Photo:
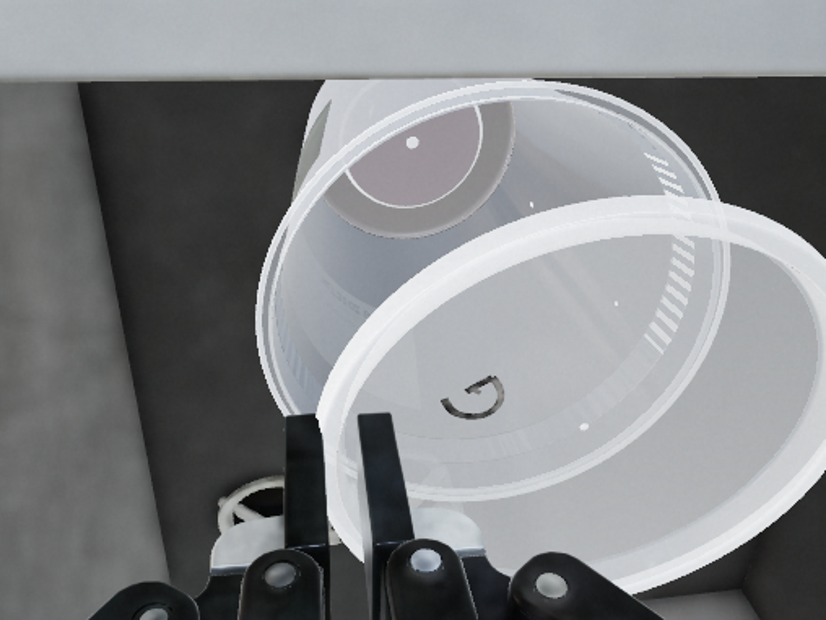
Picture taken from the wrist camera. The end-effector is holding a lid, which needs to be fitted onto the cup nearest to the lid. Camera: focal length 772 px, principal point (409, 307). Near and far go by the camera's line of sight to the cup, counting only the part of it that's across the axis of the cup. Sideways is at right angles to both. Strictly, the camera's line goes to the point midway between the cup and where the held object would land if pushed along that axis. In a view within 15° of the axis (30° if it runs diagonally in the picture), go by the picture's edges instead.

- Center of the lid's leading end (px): (583, 424)
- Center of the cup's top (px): (501, 325)
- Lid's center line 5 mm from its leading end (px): (590, 440)
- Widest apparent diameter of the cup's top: 491 px
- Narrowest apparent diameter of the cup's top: 404 px
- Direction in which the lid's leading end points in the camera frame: [-0.13, -0.59, 0.80]
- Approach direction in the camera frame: [-0.15, -0.50, 0.85]
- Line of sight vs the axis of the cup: 35.4 deg
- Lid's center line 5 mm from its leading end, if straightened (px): (591, 439)
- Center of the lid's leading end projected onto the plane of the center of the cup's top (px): (546, 356)

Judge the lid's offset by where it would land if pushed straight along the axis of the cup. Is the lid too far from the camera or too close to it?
Too far from the camera, by 14.7 mm.

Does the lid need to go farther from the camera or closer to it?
Closer to the camera, by 14.7 mm.

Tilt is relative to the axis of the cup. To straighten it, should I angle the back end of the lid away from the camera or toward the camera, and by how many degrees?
Toward the camera, 4.8 degrees

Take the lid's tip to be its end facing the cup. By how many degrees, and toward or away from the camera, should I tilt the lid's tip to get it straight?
4.8 degrees, away from the camera.
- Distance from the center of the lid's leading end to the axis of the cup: 16.1 mm
